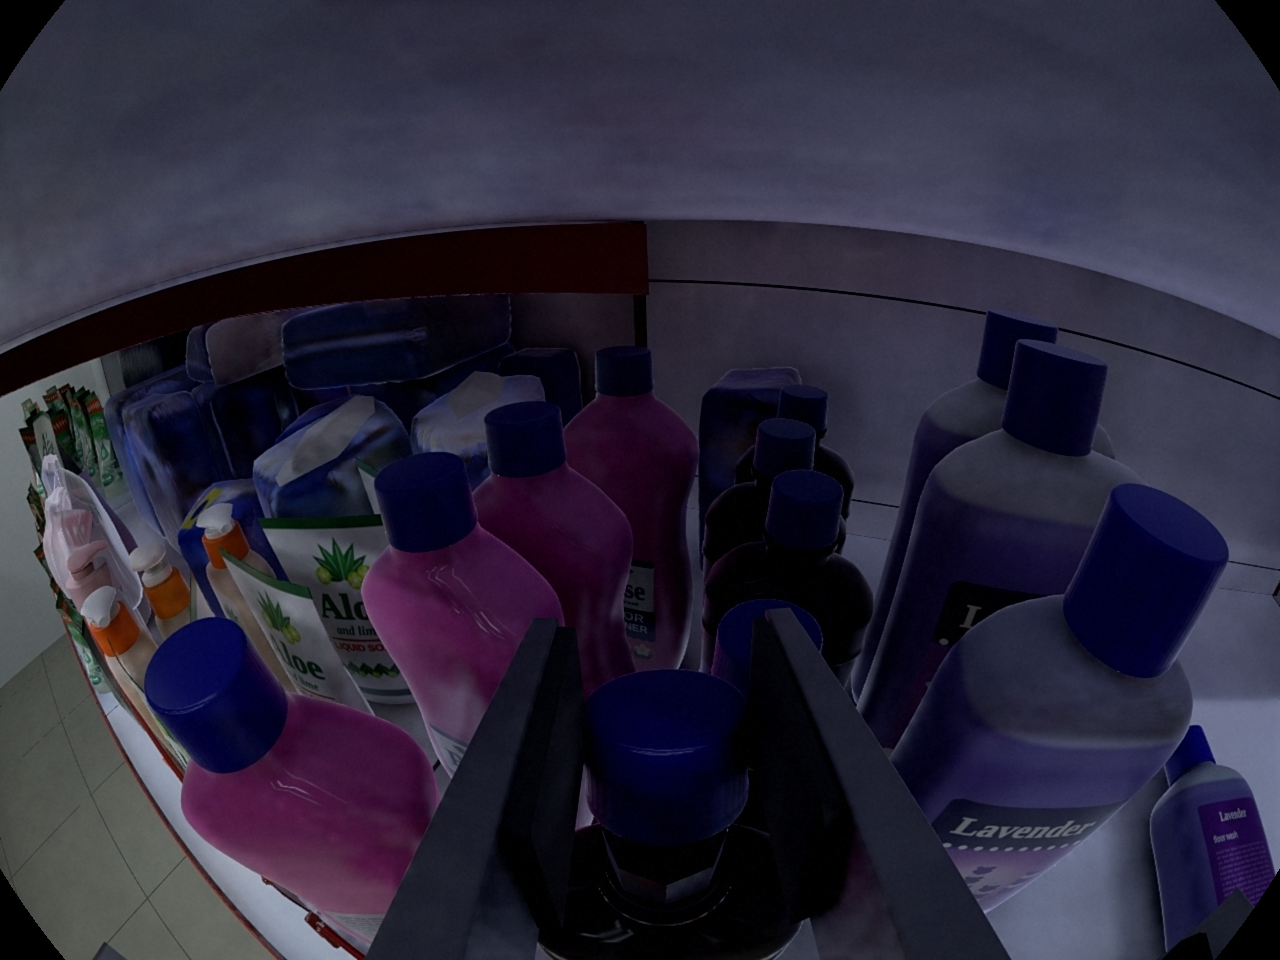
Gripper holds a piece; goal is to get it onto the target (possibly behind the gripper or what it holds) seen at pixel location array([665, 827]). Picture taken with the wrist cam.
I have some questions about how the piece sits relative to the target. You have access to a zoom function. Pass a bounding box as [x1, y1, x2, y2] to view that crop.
[510, 640, 820, 950]
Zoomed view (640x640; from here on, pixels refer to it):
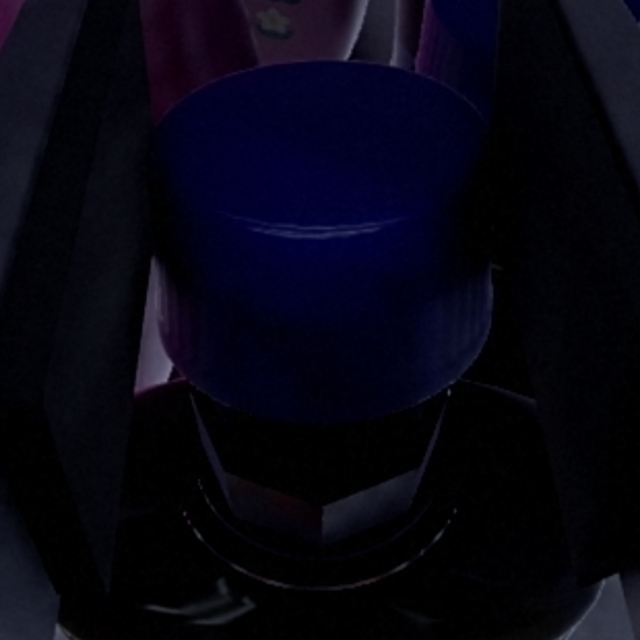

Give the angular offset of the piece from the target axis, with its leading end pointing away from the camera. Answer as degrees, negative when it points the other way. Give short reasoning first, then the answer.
If it were straight, the piece would be seen about 28° from end-on
It's seen about 49° from end-on
Its tail end leans 49 - 28 = 21° further from the camera, so its leading end points nearer to the camera
Final answer: -21

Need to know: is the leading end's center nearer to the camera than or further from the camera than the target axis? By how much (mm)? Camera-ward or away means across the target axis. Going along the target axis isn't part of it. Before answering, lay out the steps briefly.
Leading end at (324, 311), target at (321, 387)
Gap along the axis ≈ 7.6 mm
Pushed straight on, it lands at (323, 348)
Its miss has a component of 39.9 px further from the camera
Scale that way ≈ 9.43 px/mm
Offset = 39.9 / 9.43 = 4.2 mm
Final answer: 4.2 mm further

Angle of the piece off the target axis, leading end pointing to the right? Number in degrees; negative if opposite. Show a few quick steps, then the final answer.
Leading end at (324, 311)
10 mm back along its center line: (322, 221)
If it were straight, that would be at (325, 254)
The difference has a component of 3.6 px to the left
At about 12.54 px/mm, that's 3.6 / 12.54 = 0.3 mm
Its tail end leans asin(0.3 / 10) = 2° that way, so its leading end points to the right
Final answer: 2
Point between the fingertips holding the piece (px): (317, 79)
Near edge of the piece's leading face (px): (319, 425)
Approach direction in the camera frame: [0.03, 0.89, 0.46]
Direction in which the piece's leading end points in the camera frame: [0.04, 0.99, 0.10]
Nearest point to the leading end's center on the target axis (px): (321, 353)
